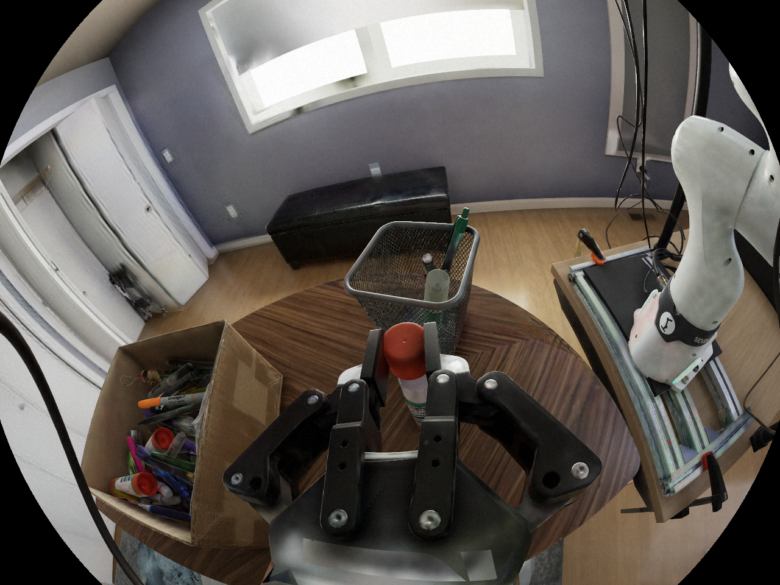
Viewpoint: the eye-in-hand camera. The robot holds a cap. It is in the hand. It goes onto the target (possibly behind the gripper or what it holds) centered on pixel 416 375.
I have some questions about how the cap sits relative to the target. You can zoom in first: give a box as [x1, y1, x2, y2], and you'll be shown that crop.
[360, 320, 460, 420]
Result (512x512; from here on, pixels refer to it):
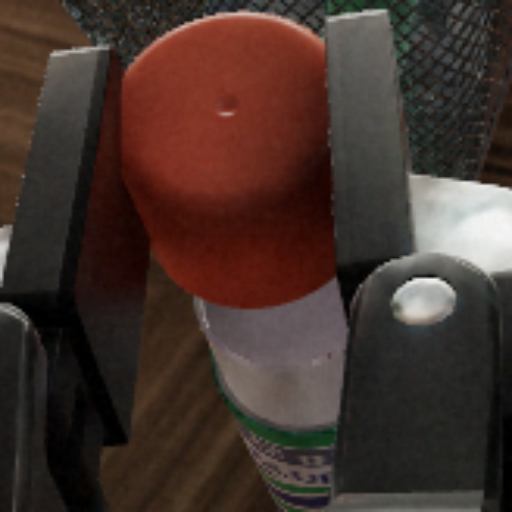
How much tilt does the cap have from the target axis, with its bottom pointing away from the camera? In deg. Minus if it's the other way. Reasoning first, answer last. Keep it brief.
If it were straight, the cap would be seen about 30° from end-on
It's seen about 31° from end-on
Its rear end leans 31 - 30 = 1° away from the camera, so its bottom points toward the camera
Answer: -1
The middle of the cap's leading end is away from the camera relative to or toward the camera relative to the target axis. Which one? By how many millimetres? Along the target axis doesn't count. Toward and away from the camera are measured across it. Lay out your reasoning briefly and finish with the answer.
Bottom at x=259, y=207, target at x=286, y=284
Gap along the axis ≈ 15.3 mm
Pushed straight on, it lands at x=278, y=266
Its miss has a component of 20.4 px away from the camera
Scale that way ≈ 7.14 px/mm
Offset = 20.4 / 7.14 = 2.9 mm
Answer: away, 2.9 mm
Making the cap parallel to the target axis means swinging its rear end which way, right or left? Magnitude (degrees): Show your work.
Bottom at x=259, y=207
20 mm back along its center line: x=229, y=113
If it were straight, that would be at x=228, y=115
The difference has a component of 1.0 px right
At about 9.66 px/mm, that's 1.0 / 9.66 = 0.1 mm
Its rear end leans asin(0.1 / 20) = 0° that way
Answer: 0 degrees
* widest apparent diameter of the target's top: 191 px
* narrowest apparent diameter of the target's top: 166 px
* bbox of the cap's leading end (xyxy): [147, 113, 372, 310]
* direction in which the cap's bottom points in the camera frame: [0.21, 0.68, 0.70]
